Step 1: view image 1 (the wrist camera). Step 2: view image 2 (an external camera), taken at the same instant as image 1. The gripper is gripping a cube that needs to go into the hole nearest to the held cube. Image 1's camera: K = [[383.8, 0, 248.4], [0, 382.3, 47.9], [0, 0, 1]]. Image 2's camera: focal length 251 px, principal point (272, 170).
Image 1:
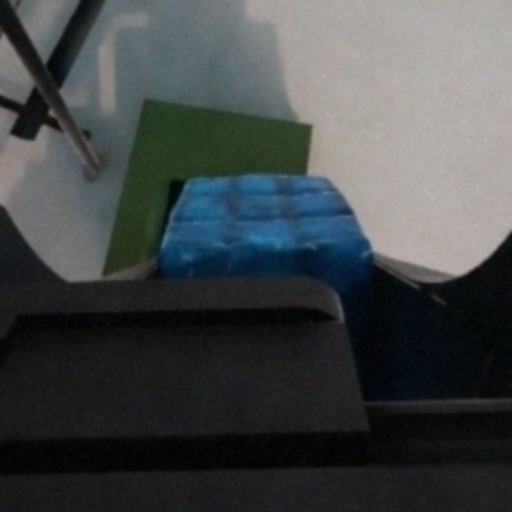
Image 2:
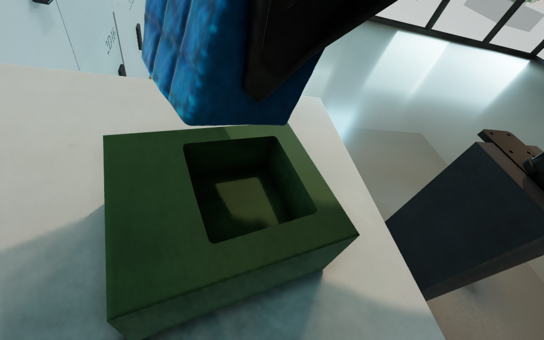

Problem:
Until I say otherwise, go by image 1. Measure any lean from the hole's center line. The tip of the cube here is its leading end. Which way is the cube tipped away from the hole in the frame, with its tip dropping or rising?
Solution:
rising

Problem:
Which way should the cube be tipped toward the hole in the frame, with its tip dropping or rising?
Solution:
dropping

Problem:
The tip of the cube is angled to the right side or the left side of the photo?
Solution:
It is angled to the left side.

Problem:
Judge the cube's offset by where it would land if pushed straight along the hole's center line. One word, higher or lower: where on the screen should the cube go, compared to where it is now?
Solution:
lower

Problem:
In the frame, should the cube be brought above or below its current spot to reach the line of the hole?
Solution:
Below

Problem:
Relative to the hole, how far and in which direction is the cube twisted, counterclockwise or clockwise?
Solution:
It's twisted 10° counterclockwise.

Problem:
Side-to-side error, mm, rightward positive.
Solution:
31.3 mm

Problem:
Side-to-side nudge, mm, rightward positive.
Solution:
-31.3 mm
